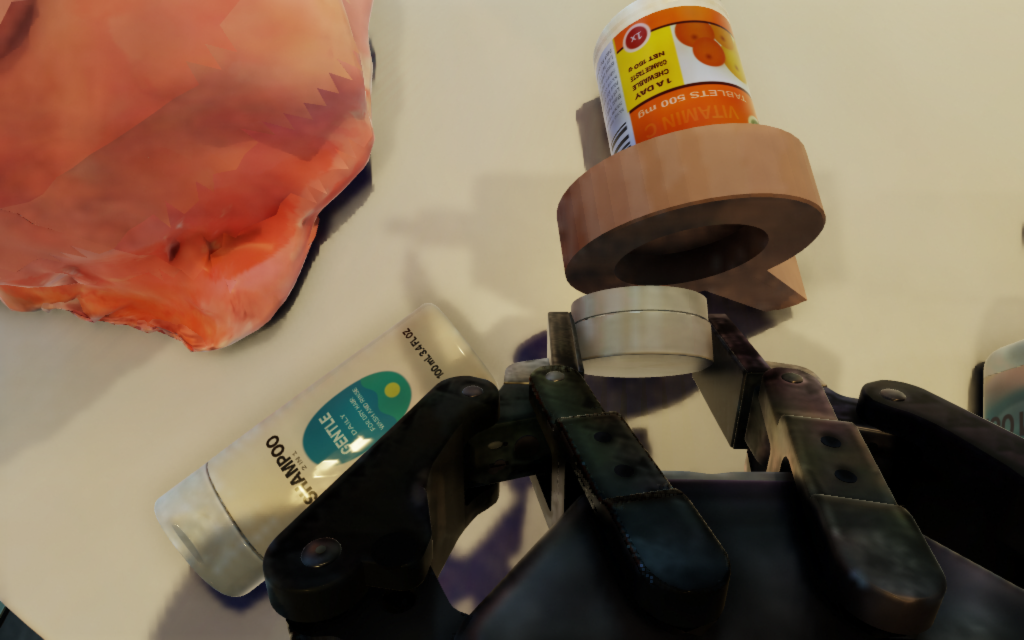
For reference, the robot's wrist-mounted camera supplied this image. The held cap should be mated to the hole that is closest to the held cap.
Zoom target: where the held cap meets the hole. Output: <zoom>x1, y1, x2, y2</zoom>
<zoom>320, 90, 820, 590</zoom>
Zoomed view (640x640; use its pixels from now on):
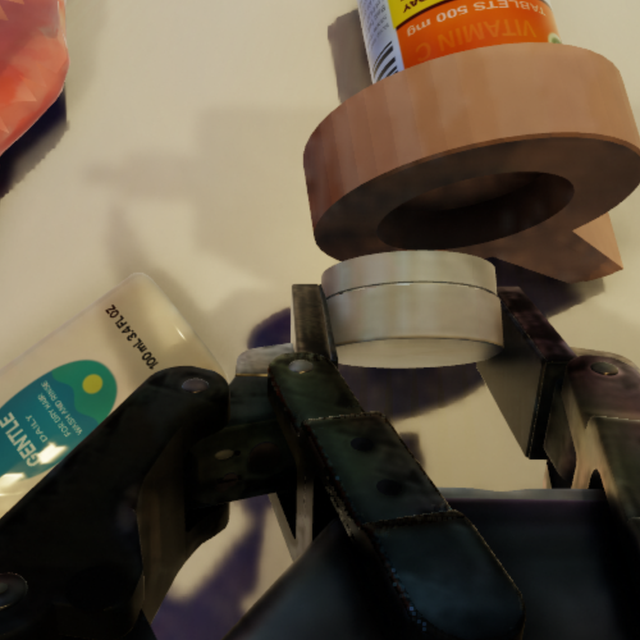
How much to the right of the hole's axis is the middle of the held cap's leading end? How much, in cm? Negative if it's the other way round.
-1.7
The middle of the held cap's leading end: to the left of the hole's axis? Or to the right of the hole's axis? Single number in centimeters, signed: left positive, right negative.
+1.7
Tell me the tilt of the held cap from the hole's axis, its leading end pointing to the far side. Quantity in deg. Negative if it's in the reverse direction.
-0.2
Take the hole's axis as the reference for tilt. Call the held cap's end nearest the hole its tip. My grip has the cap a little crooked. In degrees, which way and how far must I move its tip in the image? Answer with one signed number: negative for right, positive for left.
7.6°
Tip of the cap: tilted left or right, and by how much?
Right by 7.6°
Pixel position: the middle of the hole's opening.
x=472, y=215
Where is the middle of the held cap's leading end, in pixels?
x=406, y=276
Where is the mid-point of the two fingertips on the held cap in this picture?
x=399, y=323
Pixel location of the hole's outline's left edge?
x=377, y=236
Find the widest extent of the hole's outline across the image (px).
202 px
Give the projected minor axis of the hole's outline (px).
65 px
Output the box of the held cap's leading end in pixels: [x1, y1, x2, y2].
[321, 250, 494, 296]
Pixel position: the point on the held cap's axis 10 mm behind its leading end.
x=408, y=319
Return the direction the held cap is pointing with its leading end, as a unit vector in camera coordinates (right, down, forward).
[0.01, -0.97, 0.25]
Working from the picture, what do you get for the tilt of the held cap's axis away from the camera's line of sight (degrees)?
74.4 degrees
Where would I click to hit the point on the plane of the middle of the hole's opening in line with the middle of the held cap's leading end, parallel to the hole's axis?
x=397, y=228
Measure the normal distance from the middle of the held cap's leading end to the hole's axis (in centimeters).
1.7 cm
